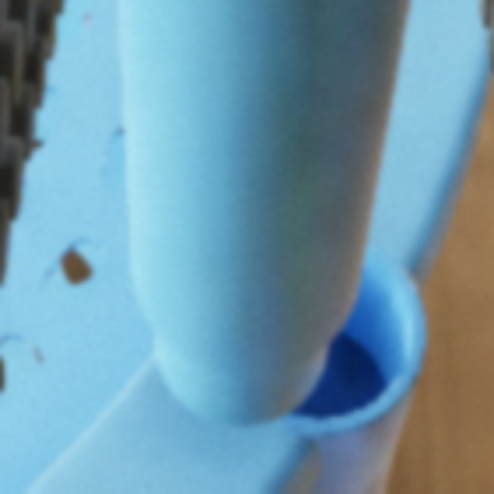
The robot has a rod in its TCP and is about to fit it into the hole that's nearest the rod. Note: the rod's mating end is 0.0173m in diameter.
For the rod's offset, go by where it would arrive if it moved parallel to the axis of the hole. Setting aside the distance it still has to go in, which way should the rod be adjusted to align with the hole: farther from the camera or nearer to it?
Farther
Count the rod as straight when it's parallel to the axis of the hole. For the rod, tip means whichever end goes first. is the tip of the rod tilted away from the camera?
no
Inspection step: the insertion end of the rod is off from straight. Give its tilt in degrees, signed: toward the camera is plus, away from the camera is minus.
3°
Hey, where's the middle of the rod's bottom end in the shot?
[241, 343]
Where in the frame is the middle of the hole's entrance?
[318, 324]
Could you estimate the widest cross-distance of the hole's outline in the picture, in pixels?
185 px
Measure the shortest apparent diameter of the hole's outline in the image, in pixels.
178 px
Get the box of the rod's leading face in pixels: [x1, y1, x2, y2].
[155, 262, 326, 428]
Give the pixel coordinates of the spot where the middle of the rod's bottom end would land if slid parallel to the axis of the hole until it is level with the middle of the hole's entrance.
[239, 374]
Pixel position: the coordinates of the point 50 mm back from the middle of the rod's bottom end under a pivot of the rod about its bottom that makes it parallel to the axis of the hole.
[248, 122]
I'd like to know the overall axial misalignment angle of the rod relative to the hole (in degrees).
3°
